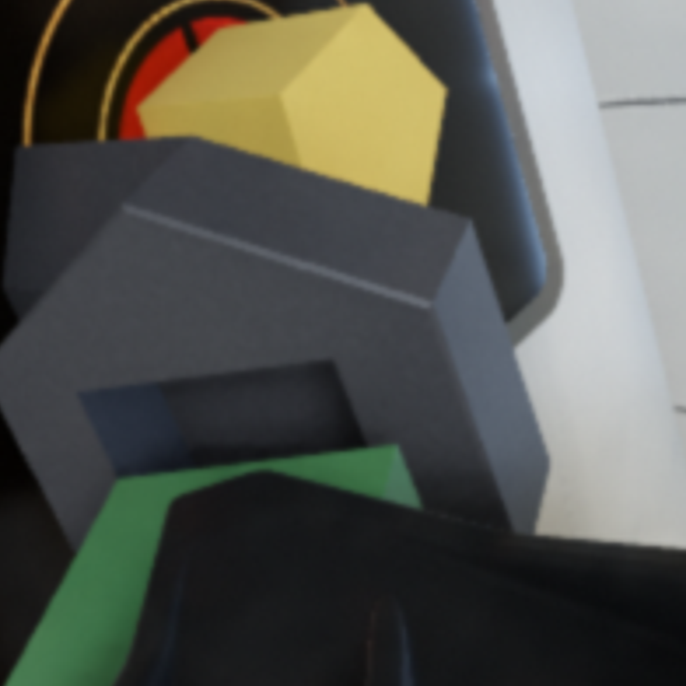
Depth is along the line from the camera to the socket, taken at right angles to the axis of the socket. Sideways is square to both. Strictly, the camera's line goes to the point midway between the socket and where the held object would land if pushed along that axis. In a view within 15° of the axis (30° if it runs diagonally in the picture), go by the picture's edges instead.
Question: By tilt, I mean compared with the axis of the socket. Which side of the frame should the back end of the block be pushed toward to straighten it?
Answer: Left

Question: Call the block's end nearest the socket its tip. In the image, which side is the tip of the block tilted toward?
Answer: Left

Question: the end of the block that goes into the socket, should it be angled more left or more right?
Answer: right

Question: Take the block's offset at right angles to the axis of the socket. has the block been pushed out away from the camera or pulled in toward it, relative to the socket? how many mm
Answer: pulled in toward the camera, 7.2 mm

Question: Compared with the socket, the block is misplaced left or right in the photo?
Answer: Right

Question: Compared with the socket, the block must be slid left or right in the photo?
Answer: Left
